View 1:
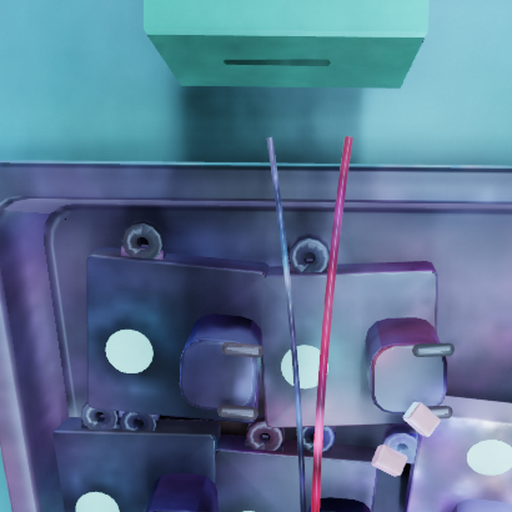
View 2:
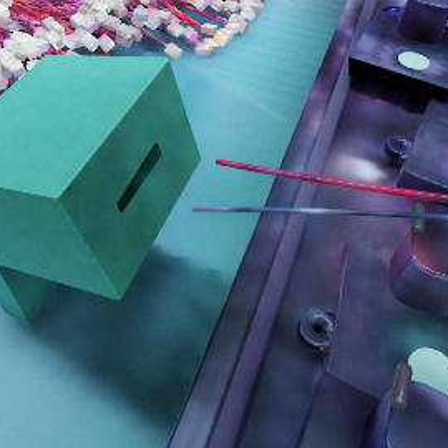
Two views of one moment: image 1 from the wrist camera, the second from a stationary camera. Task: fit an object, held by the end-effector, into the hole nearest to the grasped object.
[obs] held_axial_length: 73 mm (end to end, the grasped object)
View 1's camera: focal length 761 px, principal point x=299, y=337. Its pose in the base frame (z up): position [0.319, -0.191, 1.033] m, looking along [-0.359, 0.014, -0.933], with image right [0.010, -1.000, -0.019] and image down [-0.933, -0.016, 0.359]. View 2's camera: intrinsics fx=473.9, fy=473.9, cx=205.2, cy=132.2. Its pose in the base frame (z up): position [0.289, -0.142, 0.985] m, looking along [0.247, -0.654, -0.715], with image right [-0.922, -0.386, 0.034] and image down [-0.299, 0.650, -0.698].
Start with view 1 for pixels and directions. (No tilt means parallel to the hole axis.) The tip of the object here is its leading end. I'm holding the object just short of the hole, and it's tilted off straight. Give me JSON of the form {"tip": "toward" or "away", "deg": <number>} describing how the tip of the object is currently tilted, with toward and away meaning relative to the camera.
{"tip": "away", "deg": 3}
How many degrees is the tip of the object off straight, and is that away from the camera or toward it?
3°, away from the camera
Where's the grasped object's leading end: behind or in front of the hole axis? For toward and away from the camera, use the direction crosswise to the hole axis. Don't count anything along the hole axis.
behind
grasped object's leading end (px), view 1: x=309, y=136
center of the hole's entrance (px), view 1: x=276, y=62
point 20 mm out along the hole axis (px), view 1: x=275, y=208
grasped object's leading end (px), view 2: x=205, y=183
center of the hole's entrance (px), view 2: x=140, y=176
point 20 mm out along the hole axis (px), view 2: x=248, y=192
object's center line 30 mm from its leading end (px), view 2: x=385, y=203
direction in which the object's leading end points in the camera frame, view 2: [-0.88, -0.04, 0.47]
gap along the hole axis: 9.1 mm
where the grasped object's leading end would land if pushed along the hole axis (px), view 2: x=160, y=177
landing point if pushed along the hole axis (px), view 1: x=310, y=72
